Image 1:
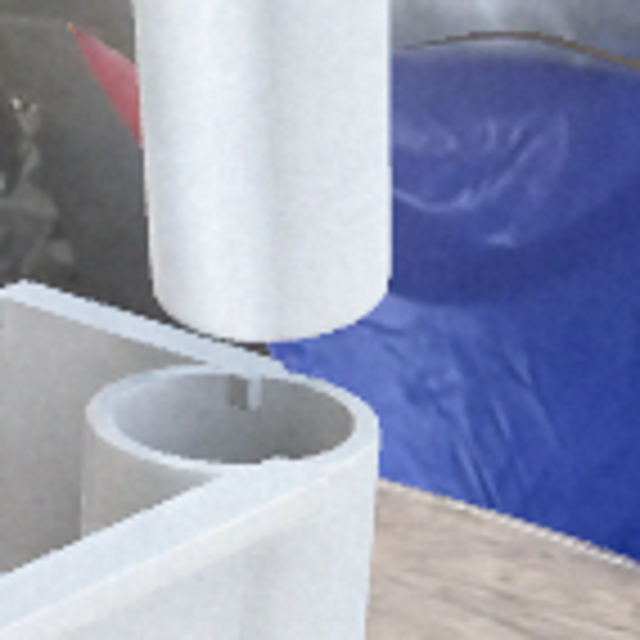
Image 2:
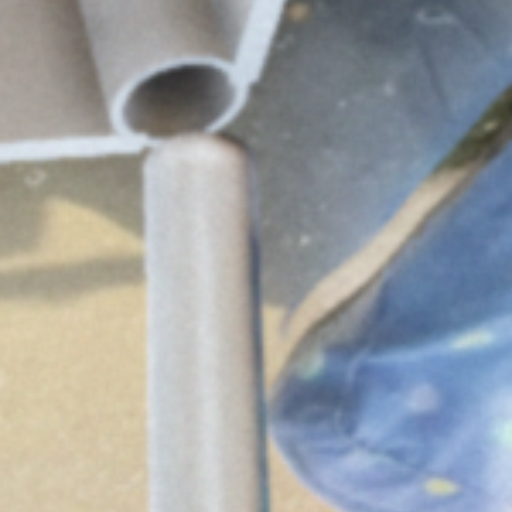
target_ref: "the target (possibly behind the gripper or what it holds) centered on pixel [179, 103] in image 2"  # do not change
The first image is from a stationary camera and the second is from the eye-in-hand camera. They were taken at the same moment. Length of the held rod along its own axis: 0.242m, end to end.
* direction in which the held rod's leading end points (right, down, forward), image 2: [0.00, -0.90, 0.43]
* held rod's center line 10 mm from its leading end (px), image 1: (265, 128)
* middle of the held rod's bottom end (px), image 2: (200, 162)
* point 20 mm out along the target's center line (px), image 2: (214, 229)
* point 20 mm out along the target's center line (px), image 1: (249, 90)
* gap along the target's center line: 8.6 mm
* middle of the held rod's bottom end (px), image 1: (271, 282)
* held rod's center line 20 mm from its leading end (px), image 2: (204, 296)
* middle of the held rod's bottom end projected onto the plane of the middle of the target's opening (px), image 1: (263, 417)

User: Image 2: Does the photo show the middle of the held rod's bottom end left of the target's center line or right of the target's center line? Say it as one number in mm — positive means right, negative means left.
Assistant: 0.5
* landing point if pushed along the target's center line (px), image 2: (185, 109)

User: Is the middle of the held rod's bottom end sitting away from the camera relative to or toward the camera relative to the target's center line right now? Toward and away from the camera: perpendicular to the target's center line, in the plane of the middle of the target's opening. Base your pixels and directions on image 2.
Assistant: away

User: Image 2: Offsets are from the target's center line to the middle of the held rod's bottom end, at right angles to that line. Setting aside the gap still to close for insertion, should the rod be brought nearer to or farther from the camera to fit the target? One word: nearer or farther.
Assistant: nearer
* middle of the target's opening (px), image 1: (233, 415)

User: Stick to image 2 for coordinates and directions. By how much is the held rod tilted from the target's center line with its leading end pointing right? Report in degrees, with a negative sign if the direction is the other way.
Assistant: 12

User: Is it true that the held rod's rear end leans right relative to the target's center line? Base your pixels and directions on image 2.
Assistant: no

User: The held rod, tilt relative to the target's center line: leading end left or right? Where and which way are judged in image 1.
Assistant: right

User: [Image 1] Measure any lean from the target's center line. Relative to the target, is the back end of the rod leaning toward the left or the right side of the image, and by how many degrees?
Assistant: Toward the left side, 5 degrees
